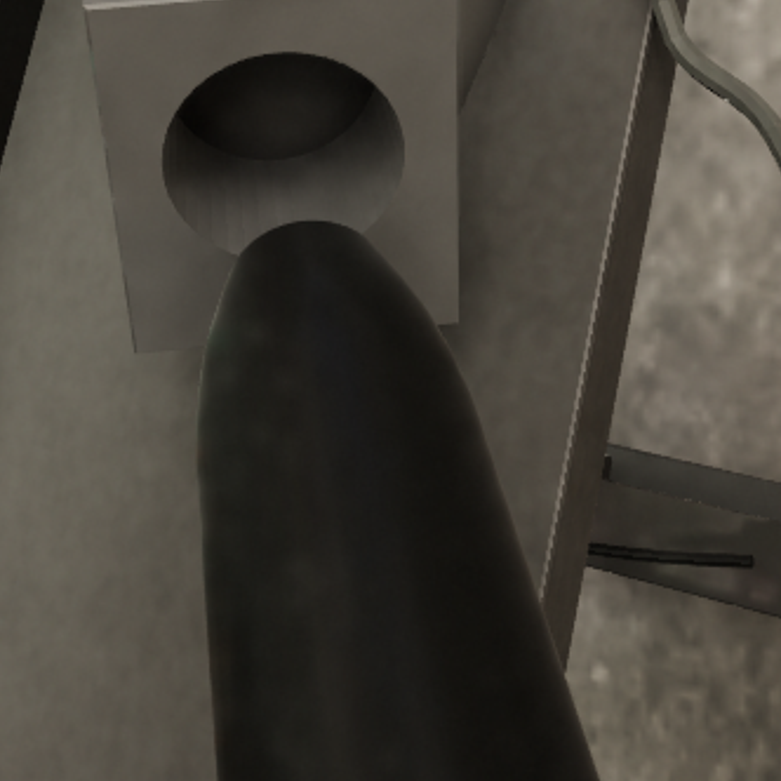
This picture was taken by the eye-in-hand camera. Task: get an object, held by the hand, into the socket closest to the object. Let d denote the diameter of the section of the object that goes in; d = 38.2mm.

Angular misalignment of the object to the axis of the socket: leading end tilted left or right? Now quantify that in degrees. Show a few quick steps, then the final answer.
Leading end at [305, 279]
50 mm back along its center line: [350, 521]
If it were straight, that would be at [339, 515]
The difference has a component of 9.5 px right
At about 7.87 px/mm, that's 9.5 / 7.87 = 1.2 mm
Its back end leans asin(1.2 / 50) = 1° that way, so its leading end points left
Answer: 1° left

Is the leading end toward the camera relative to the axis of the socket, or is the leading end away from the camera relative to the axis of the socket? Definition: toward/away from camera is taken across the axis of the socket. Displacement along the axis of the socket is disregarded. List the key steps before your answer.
Leading end at [305, 279], socket at [284, 161]
Gap along the axis ≈ 12.1 mm
Pushed straight in, it lands at [299, 236]
Its miss has a component of 76.0 px away from the camera
Scale that way ≈ 5.12 px/mm
Offset = 76.0 / 5.12 = 14.8 mm
Answer: Away

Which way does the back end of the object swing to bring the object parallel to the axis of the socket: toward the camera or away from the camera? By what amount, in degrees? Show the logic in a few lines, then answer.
If it were straight, the object would be seen about 37° from end-on
It's seen about 38° from end-on
Its back end leans 38 - 37 = 1° away from the camera, so its leading end points toward the camera
Answer: 1° toward

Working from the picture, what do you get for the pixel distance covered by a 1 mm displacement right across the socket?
6.2

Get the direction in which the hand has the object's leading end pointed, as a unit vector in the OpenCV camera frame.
[-0.11, -0.52, 0.85]

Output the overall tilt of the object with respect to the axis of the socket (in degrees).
2
